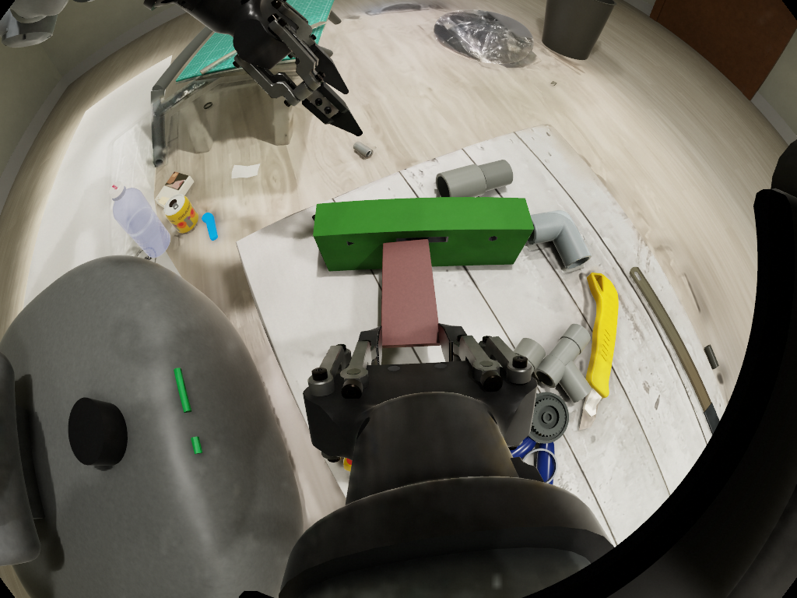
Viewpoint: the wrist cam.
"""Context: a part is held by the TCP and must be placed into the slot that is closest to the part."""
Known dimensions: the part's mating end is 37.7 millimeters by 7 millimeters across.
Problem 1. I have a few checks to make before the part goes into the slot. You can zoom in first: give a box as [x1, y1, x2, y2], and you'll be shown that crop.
[330, 230, 520, 420]
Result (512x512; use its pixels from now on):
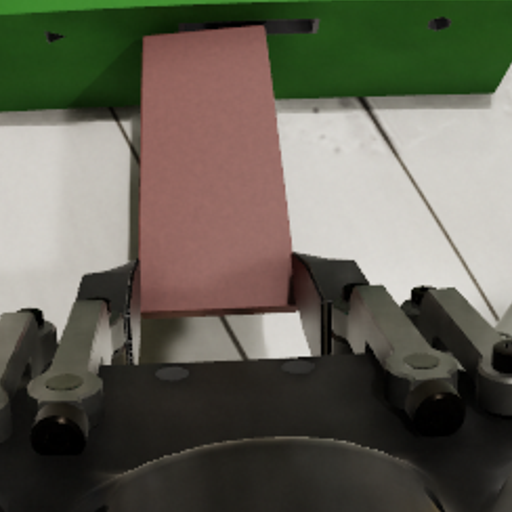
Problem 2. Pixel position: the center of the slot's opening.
[249, 27]
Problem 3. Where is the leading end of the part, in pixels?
[204, 35]
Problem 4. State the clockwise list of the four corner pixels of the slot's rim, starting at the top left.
[184, 23], [314, 19], [311, 32], [184, 37]
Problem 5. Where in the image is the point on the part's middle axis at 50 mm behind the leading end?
[212, 190]
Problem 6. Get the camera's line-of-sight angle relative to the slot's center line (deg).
58 degrees
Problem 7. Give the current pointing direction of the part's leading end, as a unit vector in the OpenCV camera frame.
[-0.03, -0.91, 0.40]
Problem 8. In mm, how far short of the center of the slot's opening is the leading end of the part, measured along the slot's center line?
1.8 mm
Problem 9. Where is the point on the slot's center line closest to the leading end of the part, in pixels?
[249, 33]
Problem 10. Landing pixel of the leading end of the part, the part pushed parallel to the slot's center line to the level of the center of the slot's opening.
[203, 30]
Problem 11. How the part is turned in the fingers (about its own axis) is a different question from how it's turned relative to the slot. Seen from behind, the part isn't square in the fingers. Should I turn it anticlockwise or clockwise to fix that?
clockwise
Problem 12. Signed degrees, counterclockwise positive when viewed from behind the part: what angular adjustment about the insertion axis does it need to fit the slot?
-5
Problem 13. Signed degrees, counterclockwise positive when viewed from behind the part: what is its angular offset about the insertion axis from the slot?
+5
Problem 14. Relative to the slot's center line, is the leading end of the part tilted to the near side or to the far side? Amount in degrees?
Far side, 2 degrees
